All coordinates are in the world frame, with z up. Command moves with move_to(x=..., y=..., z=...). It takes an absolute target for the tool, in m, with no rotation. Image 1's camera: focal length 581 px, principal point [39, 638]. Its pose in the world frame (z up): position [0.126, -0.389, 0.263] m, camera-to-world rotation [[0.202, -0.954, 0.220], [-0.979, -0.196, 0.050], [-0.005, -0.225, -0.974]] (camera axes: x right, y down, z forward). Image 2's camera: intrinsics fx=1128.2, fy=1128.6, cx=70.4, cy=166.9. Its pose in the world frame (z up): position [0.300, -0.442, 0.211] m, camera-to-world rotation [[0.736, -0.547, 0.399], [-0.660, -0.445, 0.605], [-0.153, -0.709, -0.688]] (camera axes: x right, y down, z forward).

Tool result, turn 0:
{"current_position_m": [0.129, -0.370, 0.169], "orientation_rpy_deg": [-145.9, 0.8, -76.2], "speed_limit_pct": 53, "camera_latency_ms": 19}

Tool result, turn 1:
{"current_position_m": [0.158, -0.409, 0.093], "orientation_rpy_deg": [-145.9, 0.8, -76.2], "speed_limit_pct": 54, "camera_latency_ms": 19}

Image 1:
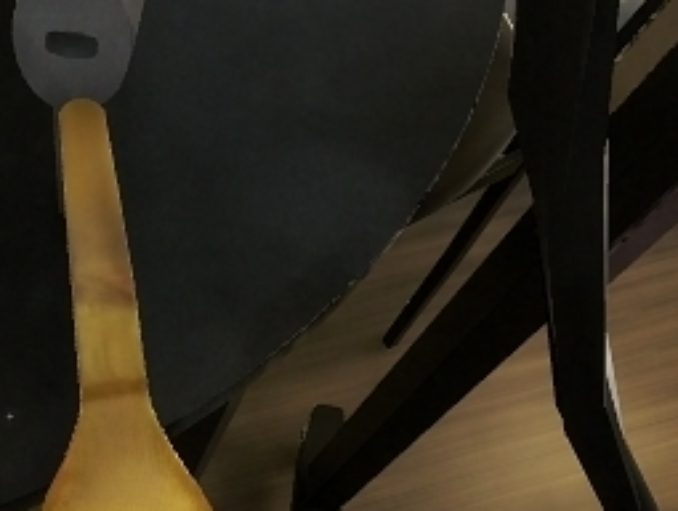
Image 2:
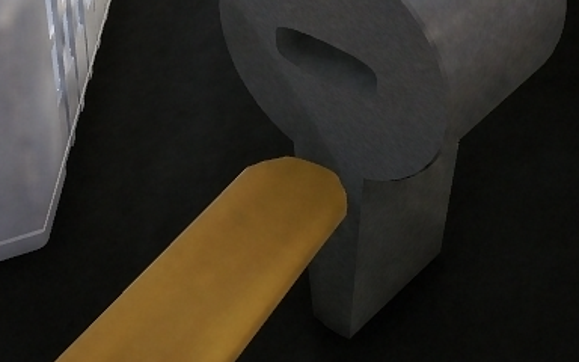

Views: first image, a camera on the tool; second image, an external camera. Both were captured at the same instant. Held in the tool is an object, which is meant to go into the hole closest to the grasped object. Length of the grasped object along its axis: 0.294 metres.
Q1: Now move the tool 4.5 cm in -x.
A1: move_to(x=0.113, y=-0.409, z=0.093)

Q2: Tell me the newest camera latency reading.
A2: 19 ms
